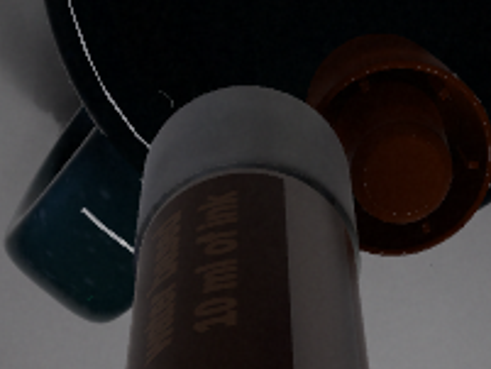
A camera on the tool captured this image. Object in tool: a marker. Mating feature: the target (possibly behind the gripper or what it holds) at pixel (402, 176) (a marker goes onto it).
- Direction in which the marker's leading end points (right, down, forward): [0.00, -0.61, 0.79]

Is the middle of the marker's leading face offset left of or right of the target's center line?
Left

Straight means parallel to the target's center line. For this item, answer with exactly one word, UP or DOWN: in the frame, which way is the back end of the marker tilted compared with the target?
DOWN

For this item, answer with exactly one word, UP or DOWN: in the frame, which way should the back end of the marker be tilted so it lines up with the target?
UP
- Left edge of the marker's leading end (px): [143, 185]
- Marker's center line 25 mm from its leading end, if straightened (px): [246, 274]
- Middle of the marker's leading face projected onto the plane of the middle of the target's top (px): [246, 175]
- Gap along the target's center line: 3.3 mm
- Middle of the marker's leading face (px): [246, 185]
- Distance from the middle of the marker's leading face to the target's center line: 13.8 mm
